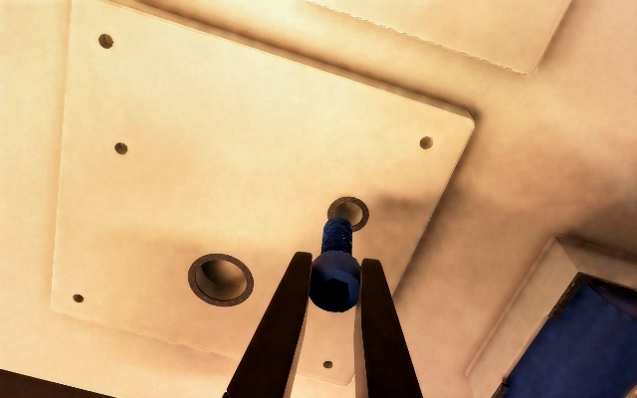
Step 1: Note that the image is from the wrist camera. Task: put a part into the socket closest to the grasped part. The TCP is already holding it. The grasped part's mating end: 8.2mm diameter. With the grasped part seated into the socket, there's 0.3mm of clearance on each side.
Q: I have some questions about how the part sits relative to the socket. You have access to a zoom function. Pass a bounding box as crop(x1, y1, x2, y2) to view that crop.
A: crop(250, 190, 400, 340)
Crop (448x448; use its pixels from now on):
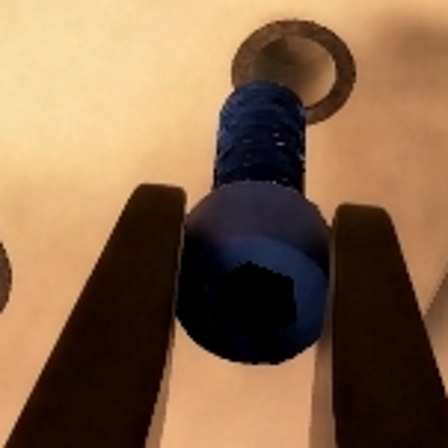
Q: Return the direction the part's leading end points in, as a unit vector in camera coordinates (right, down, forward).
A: [0.06, -0.47, 0.88]
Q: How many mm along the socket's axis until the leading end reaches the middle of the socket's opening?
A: 11.9 mm
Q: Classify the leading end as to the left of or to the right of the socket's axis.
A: Left
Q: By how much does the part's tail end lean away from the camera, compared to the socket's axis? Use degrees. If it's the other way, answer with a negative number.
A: 0
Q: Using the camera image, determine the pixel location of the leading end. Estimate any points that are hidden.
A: (262, 117)
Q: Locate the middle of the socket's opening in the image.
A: (293, 74)
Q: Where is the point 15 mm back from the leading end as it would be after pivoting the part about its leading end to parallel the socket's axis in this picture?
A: (260, 209)
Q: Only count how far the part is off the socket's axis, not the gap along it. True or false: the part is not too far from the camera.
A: True
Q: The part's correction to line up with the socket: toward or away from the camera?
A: Away
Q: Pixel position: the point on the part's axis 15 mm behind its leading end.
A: (258, 210)
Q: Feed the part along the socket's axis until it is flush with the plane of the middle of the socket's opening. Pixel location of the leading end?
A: (264, 57)
